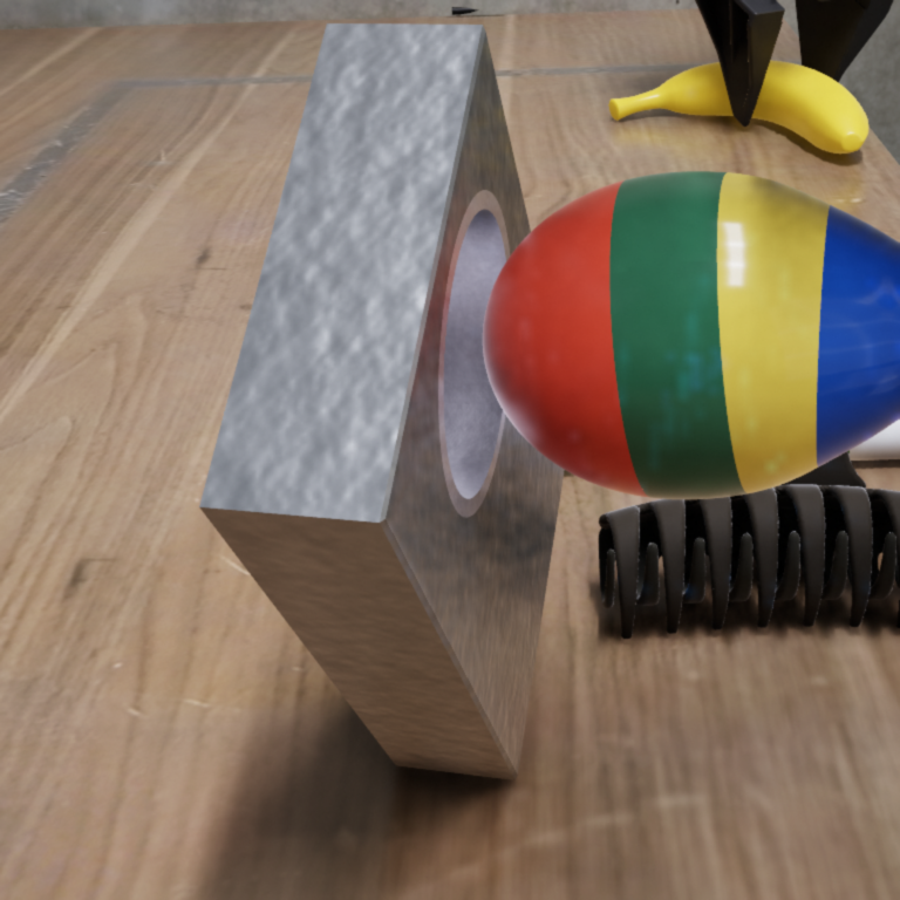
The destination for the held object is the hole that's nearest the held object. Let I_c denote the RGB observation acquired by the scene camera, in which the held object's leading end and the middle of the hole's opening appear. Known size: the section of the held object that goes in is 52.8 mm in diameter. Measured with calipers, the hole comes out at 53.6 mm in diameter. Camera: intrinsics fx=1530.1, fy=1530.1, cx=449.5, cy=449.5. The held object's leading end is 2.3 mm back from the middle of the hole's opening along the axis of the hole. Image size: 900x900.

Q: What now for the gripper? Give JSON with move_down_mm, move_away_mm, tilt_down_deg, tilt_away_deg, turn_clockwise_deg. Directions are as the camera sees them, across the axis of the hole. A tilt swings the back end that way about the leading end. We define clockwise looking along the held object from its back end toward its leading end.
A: {"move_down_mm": 2.5, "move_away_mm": 4.7, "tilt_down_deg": 4, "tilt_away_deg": 2, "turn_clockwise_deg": 0}
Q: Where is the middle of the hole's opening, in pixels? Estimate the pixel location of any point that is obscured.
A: (479, 354)
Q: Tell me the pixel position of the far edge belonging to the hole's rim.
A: (508, 356)
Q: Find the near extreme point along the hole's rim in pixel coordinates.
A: (444, 353)
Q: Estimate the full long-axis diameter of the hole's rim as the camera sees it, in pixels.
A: 289 px
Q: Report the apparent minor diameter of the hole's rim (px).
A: 64 px
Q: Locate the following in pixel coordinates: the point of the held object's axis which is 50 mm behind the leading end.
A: (765, 335)
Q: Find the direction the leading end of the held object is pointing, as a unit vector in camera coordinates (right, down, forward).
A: [-0.96, 0.00, 0.28]
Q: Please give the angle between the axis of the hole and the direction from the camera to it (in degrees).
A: 77 degrees
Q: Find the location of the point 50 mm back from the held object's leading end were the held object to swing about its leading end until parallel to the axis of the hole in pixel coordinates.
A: (765, 357)
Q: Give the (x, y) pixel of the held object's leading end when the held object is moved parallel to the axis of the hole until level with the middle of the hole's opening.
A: (474, 341)
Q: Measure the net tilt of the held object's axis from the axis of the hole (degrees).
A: 5 degrees
